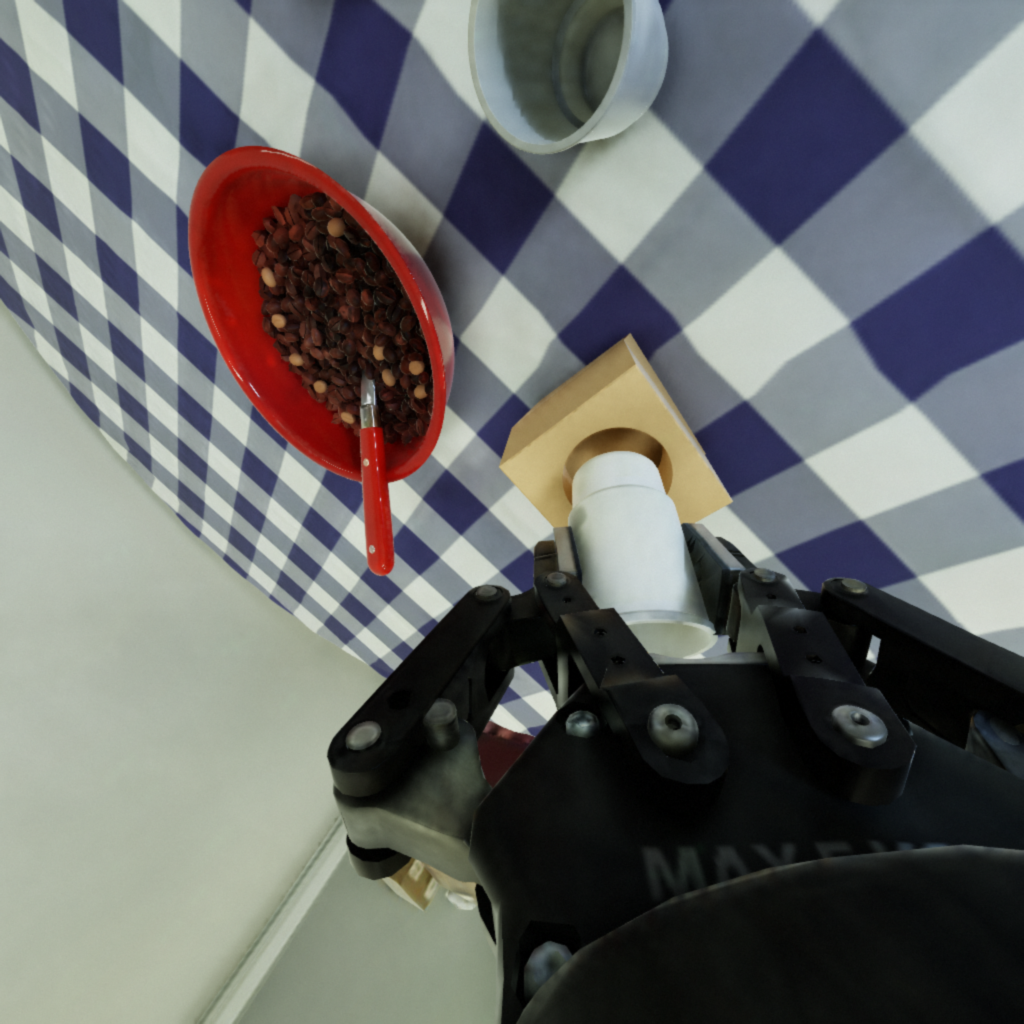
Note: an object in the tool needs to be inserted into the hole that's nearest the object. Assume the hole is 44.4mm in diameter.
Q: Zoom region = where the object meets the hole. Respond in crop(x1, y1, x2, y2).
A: crop(430, 270, 850, 690)
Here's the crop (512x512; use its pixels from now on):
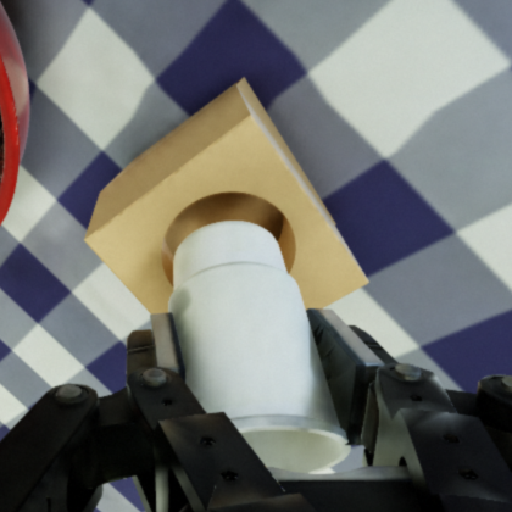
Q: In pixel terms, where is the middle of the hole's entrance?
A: (227, 254)
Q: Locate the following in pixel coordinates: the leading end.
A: (223, 247)
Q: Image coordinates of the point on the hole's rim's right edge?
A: (295, 242)
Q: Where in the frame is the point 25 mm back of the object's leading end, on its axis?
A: (234, 313)
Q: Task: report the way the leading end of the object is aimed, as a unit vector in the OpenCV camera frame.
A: [0.00, -0.83, 0.56]
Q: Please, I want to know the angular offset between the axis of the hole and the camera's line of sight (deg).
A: 27
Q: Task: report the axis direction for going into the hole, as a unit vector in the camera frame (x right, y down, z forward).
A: [0.12, -0.50, 0.86]
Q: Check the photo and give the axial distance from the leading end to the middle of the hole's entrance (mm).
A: 6.4
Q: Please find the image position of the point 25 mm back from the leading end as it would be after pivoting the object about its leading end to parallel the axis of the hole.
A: (230, 285)
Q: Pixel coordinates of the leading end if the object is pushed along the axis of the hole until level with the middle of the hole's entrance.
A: (222, 239)
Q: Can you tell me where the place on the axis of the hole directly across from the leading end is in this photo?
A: (228, 263)
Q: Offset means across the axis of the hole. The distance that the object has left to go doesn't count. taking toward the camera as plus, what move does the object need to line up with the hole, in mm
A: -5.8 mm
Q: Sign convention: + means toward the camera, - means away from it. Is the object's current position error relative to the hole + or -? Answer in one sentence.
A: The error is +.
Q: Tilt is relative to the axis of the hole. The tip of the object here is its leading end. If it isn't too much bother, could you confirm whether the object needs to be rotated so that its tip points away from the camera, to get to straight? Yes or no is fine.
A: Yes
